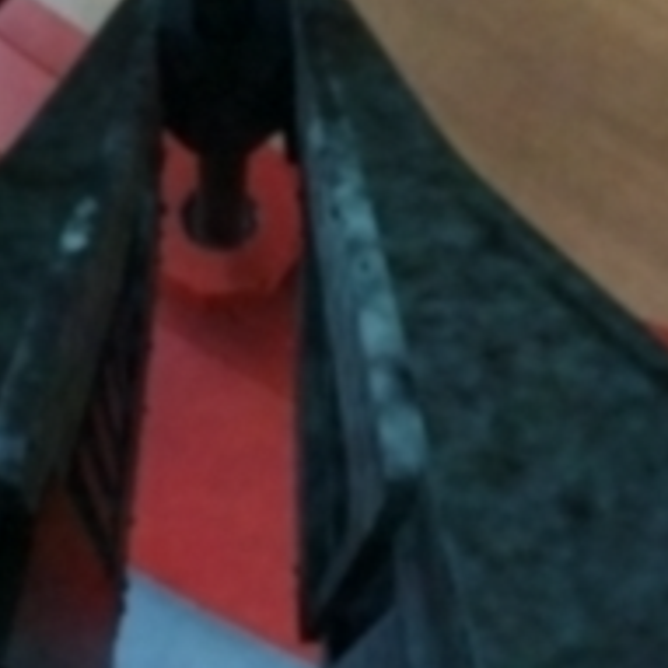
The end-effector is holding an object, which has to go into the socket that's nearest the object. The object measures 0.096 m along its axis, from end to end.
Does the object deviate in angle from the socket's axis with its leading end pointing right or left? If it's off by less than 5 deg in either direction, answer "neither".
neither

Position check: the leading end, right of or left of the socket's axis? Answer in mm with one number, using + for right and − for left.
1

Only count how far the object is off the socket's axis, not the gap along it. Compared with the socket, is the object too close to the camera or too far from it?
Too close

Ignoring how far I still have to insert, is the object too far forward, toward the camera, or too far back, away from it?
It's too far forward.

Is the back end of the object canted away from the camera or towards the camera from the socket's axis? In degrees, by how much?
8 deg away

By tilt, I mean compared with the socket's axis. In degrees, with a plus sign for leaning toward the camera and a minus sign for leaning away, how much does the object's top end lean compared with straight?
-8°

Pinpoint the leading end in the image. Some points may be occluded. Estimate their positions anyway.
[221, 241]

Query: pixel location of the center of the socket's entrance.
[219, 216]

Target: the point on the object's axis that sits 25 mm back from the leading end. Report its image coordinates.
[222, 161]

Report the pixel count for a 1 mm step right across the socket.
7.4

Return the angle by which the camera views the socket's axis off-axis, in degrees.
16

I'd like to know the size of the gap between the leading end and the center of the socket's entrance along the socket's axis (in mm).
2

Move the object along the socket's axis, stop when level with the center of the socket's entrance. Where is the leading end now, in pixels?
[221, 245]
